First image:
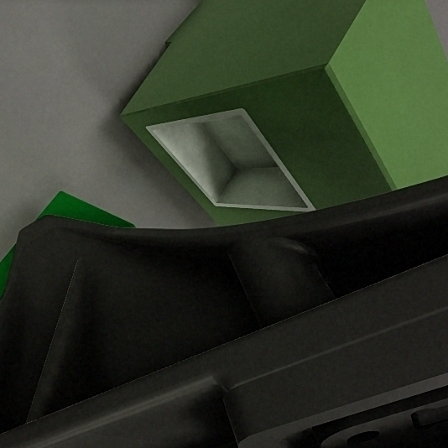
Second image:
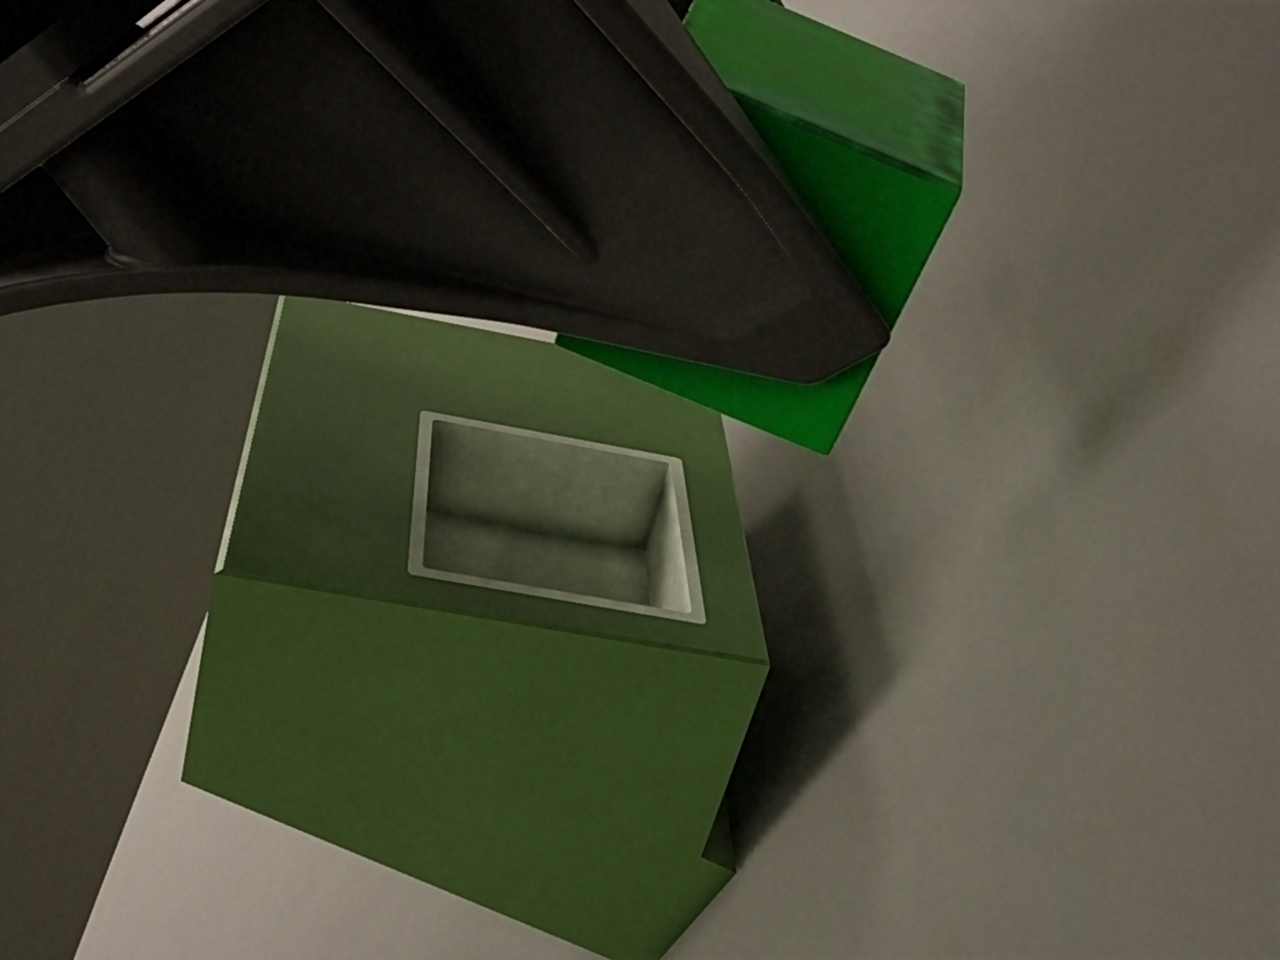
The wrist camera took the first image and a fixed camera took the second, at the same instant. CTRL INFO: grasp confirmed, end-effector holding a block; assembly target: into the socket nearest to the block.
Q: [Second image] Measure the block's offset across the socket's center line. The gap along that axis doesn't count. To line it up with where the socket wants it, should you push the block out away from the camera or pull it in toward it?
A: Push out
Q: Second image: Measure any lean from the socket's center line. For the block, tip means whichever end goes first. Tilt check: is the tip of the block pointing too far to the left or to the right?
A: left
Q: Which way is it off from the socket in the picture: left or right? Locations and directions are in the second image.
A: Right
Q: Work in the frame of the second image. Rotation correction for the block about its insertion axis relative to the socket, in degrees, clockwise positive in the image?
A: -13
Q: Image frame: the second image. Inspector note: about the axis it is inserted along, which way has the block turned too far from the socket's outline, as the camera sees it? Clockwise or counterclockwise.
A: clockwise
